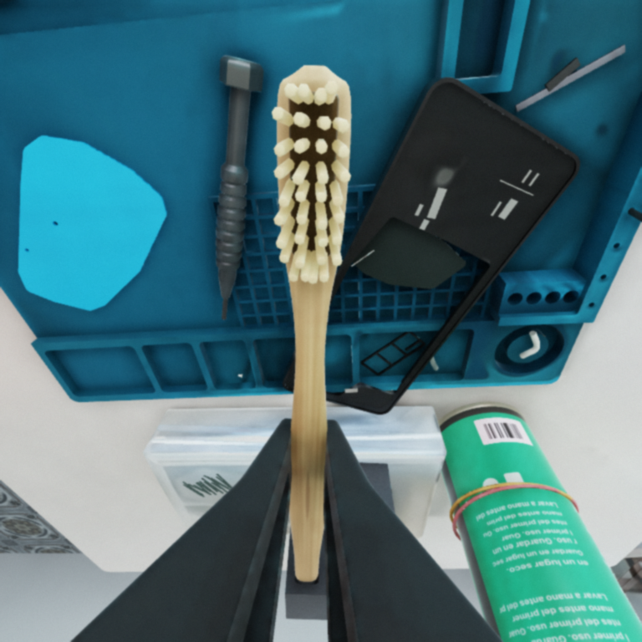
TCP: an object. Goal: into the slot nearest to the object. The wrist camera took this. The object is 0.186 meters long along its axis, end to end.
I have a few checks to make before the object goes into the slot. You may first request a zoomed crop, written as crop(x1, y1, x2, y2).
crop(240, 510, 340, 610)
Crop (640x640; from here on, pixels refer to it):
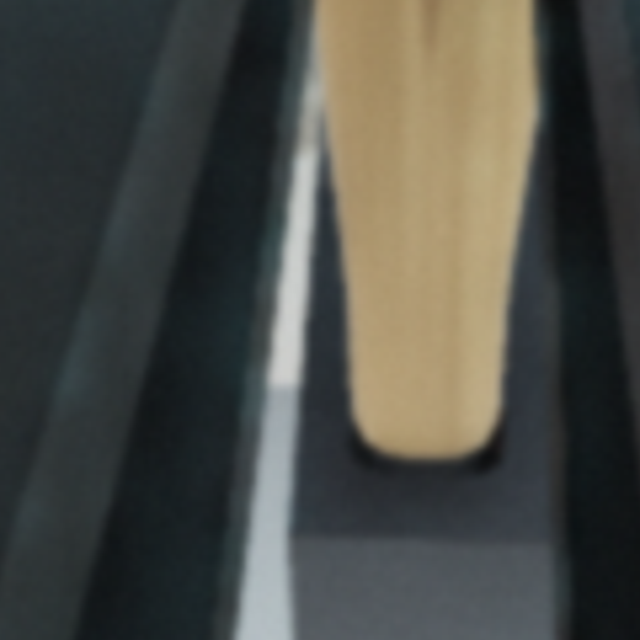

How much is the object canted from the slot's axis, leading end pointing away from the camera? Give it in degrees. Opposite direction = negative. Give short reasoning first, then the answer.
If it were straight, the object would be seen about 17° from end-on
It's seen about 18° from end-on
Its rear end leans 18 - 17 = 1° away from the camera, so its leading end points towards the camera
So: -1

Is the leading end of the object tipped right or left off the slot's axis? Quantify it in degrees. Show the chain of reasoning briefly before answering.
Leading end at (425, 437)
50 mm back along its center line: (431, 97)
If it were straight, that would be at (444, 114)
The difference has a component of 13.3 px left
At about 17.44 px/mm, that's 13.3 / 17.44 = 0.8 mm
Its rear end leans asin(0.8 / 50) = 1° that way, so its leading end points right
So: 1° right

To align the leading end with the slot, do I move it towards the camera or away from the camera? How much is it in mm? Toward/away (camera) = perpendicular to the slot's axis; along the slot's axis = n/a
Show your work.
Leading end at (425, 437), slot at (428, 430)
Gap along the axis ≈ 5.9 mm
Pushed straight in, it lands at (423, 467)
Its miss has a component of 37.1 px towards the camera
Scale that way ≈ 16.46 px/mm
Offset = 37.1 / 16.46 = 2.3 mm
So: 2.3 mm away
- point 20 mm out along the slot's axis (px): (434, 320)
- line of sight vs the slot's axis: 17°
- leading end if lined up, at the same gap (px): (430, 399)
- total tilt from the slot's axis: 1°
